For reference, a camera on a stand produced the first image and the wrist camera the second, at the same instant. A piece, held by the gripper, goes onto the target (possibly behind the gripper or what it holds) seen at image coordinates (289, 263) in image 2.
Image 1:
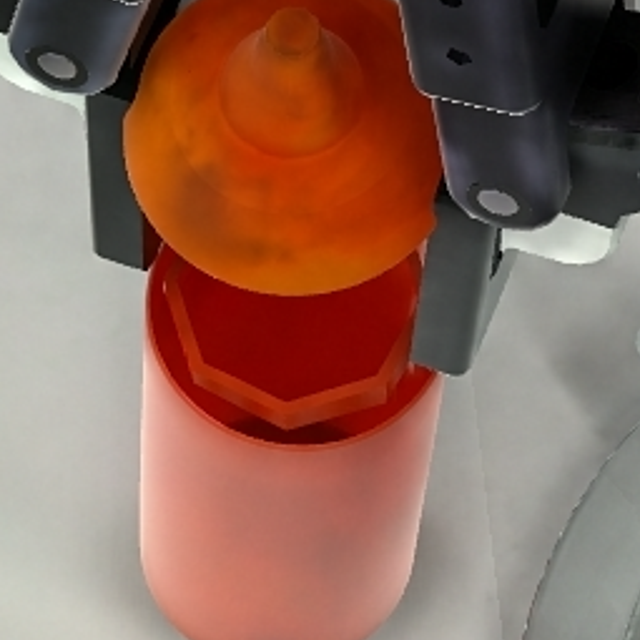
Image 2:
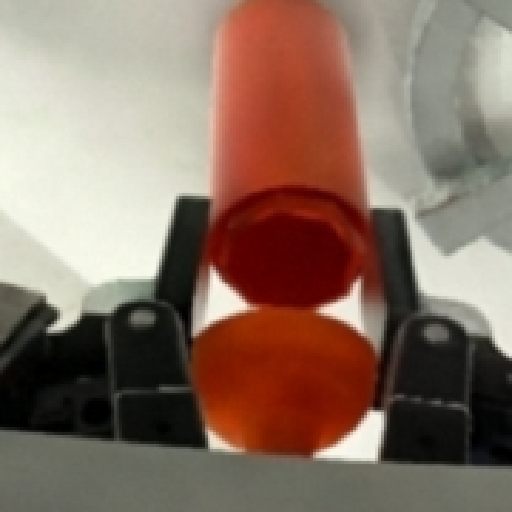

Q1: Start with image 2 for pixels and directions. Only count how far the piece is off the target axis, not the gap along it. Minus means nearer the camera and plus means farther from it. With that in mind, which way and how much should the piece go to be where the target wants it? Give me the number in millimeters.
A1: +3 mm
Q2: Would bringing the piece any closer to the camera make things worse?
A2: Yes
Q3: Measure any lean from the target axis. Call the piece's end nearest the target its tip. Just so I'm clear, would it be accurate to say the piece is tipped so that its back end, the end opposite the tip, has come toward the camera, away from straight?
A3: No
